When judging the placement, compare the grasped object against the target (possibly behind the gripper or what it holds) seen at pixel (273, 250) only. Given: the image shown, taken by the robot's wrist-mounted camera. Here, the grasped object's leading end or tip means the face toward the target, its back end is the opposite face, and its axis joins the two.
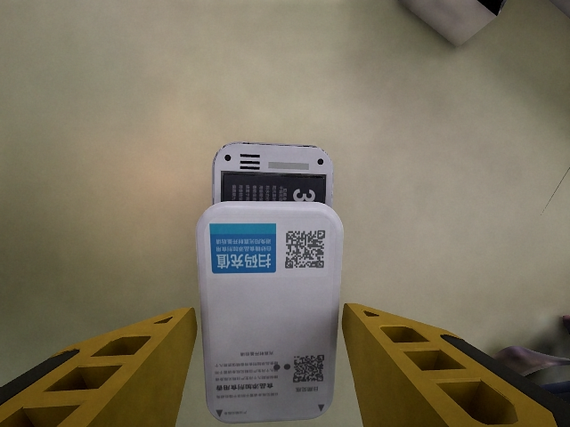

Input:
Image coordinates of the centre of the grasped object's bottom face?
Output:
[271, 317]
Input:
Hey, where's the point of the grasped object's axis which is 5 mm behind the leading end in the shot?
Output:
[271, 325]
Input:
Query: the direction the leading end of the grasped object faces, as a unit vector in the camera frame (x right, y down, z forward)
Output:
[-0.06, -0.17, 0.98]
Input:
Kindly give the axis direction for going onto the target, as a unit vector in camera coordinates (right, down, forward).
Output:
[-0.08, -0.07, 0.99]
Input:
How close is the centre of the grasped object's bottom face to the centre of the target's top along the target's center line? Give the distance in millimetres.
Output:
Hard to tell when looking along the axis: roughly 3 to 14 mm. A side view would settle it.
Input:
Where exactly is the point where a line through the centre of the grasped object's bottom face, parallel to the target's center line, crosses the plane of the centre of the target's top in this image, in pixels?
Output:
[270, 307]
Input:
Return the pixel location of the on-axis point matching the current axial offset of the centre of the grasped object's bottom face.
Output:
[273, 255]
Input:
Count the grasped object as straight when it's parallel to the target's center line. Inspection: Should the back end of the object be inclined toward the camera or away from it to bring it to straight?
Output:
The back end should be inclined 5° toward the camera.
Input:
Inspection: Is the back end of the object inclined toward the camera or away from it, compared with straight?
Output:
The back end is inclined 5° away from the camera.
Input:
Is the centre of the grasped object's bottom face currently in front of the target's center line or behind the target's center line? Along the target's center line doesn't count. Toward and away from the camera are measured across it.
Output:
Behind
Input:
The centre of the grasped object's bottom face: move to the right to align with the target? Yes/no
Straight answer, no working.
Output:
Yes
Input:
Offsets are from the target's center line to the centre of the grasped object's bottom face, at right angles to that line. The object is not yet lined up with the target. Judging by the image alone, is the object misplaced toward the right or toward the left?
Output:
Toward the left
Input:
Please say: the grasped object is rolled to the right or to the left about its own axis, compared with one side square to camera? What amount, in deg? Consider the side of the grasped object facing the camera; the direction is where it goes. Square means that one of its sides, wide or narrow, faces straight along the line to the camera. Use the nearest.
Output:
Left, 1 degree
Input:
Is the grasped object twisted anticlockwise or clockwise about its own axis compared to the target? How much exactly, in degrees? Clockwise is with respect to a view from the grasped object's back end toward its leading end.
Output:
Anticlockwise, 1 degree
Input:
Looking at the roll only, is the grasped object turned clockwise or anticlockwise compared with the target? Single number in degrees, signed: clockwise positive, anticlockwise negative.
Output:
-1
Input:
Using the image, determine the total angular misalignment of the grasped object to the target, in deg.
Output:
6 degrees
